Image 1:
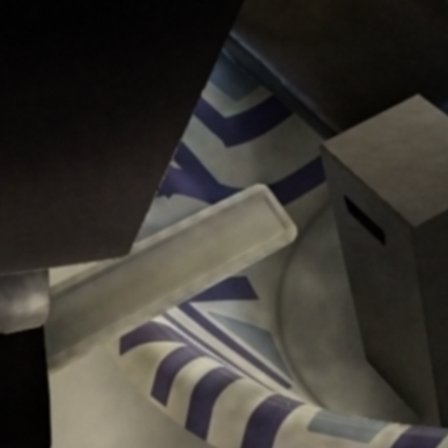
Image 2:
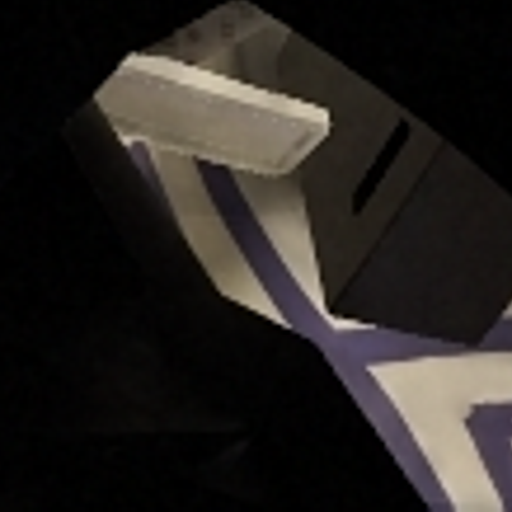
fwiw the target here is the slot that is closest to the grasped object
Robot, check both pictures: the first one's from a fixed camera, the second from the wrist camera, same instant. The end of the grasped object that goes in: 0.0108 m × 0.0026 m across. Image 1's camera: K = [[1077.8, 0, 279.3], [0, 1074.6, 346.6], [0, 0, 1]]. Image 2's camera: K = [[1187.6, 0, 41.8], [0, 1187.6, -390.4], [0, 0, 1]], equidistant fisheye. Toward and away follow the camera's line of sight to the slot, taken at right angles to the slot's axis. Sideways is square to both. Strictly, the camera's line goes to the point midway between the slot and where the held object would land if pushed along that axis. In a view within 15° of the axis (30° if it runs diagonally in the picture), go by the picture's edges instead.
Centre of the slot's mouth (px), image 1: [365, 220]
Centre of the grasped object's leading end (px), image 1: [281, 209]
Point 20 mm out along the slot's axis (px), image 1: [248, 282]
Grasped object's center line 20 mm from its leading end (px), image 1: [161, 274]
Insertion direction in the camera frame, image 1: [0.86, -0.47, 0.20]
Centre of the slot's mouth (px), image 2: [380, 166]
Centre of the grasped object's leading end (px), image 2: [308, 145]
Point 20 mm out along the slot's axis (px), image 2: [196, 111]
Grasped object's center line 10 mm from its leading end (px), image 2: [207, 114]
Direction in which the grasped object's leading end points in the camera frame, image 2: [0.93, 0.36, 0.00]
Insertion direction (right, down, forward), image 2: [0.93, 0.37, 0.01]
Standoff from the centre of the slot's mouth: 10.9 mm
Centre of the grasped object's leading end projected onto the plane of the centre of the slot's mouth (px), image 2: [411, 174]
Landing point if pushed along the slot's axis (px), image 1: [345, 176]
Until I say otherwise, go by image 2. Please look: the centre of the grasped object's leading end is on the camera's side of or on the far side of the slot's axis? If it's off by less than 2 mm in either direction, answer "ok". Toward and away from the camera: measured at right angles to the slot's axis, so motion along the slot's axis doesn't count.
Camera's side
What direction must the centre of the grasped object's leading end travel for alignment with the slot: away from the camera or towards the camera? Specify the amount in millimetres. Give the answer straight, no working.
7.2 mm away
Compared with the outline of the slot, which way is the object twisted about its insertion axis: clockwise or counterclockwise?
It's twisted clockwise.
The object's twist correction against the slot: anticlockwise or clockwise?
The twist correction is anticlockwise.
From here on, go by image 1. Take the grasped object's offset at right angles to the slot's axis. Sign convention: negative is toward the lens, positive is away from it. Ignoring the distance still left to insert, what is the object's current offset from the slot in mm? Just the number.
-1.2
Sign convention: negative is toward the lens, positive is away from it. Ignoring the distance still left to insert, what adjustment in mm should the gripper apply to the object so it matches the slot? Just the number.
1.2
